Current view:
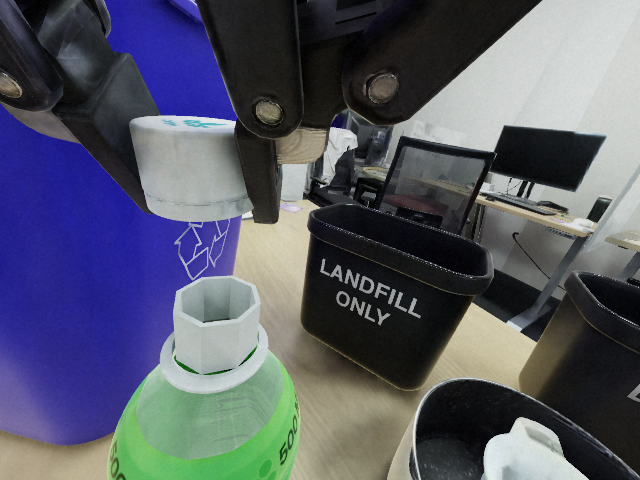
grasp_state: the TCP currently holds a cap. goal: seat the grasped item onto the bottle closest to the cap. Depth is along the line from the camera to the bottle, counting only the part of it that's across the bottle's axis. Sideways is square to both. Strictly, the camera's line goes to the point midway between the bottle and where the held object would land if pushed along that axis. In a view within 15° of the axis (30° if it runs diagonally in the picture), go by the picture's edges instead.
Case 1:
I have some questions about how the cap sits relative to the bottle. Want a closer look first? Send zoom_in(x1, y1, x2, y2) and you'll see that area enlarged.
zoom_in(30, 20, 320, 310)
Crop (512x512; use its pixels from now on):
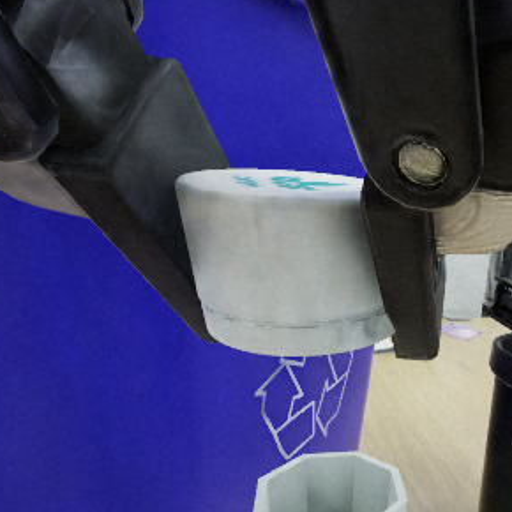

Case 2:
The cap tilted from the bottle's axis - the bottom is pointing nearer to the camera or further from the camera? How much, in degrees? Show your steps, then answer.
If it were straight, the cap would be seen about 73° from end-on
It's seen about 68° from end-on
Its rear end leans 73 - 68 = 5° nearer to the camera, so its bottom points further from the camera
So: 5° further

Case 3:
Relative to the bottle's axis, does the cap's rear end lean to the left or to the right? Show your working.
Bottom at (313, 318)
20 mm back along its center line: (297, 188)
If it were straight, that would be at (313, 188)
The difference has a component of 15.6 px to the left
At about 7.59 px/mm, that's 15.6 / 7.59 = 2.1 mm
Its rear end leans asin(2.1 / 20) = 6° that way, so its bottom points to the right
So: left

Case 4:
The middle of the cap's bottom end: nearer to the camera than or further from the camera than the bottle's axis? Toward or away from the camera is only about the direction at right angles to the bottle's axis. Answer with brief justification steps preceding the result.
Bottom at (313, 318), bottle at (333, 489)
Gap along the axis ≈ 25.4 mm
Pushed straight on, it lands at (312, 448)
Its miss has a component of 42.7 px further from the camera
Scale that way ≈ 3.25 px/mm
Offset = 42.7 / 3.25 = 13.1 mm
So: further

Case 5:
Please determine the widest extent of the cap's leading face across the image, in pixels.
196

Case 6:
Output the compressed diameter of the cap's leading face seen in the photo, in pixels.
68

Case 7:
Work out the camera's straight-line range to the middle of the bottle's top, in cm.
8.3 cm

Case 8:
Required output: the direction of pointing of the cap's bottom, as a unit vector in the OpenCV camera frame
[-0.10, 0.86, 0.49]

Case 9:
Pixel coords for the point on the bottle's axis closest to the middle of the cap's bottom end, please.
(337, 347)
